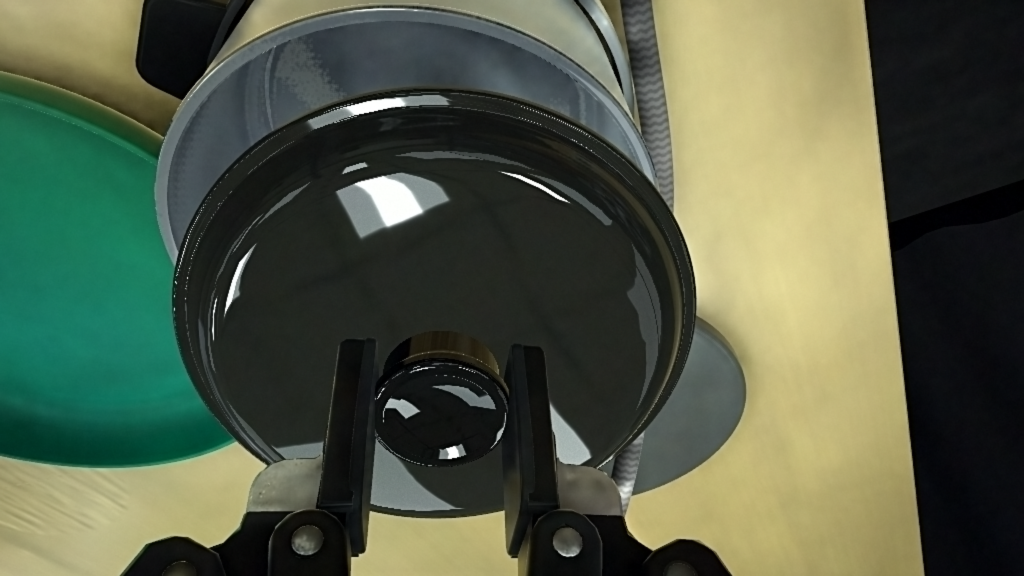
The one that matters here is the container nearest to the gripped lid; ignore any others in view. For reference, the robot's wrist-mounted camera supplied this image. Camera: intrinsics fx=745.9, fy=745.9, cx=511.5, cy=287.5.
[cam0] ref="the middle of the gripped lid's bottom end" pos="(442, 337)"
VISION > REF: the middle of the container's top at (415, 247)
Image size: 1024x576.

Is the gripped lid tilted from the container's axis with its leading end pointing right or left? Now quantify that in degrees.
0 deg

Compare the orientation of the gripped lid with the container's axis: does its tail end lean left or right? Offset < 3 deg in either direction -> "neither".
neither

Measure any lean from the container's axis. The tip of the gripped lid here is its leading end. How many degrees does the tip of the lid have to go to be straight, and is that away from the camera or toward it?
12°, toward the camera

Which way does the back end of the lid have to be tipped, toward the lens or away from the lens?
Away from the lens

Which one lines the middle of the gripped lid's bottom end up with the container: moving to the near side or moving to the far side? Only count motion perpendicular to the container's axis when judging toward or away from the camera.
Near side

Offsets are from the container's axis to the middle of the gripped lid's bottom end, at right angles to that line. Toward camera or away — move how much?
8.4 mm toward the camera.
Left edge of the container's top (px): (156, 231)
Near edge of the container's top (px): (423, 6)
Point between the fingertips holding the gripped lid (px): (442, 367)
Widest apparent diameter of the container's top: 508 px
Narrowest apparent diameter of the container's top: 388 px
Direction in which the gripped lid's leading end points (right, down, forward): [-0.07, -0.54, 0.84]
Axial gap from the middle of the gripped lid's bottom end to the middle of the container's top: 22.2 mm
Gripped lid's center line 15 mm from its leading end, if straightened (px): (440, 387)
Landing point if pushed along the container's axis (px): (444, 273)
